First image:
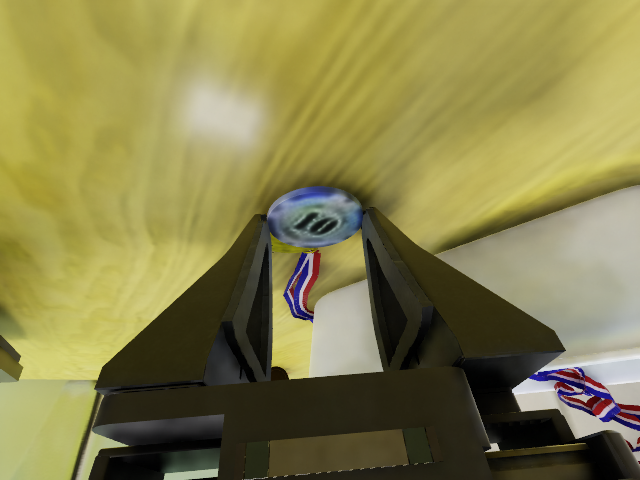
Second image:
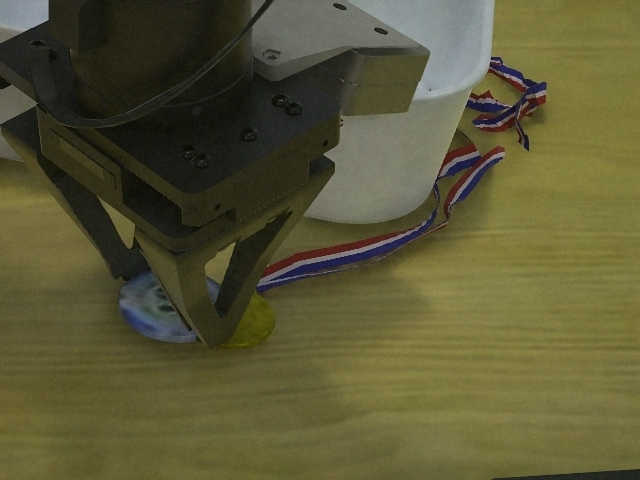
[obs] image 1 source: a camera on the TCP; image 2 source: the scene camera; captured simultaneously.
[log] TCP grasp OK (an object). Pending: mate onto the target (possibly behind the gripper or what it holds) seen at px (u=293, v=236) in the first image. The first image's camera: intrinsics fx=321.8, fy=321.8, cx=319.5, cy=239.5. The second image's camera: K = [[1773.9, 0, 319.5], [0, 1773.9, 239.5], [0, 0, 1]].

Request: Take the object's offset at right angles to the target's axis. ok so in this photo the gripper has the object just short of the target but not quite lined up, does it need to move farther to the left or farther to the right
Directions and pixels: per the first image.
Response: farther to the left
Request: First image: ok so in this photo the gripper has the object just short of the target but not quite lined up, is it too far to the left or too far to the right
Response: too far to the right
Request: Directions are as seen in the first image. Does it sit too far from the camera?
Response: No.
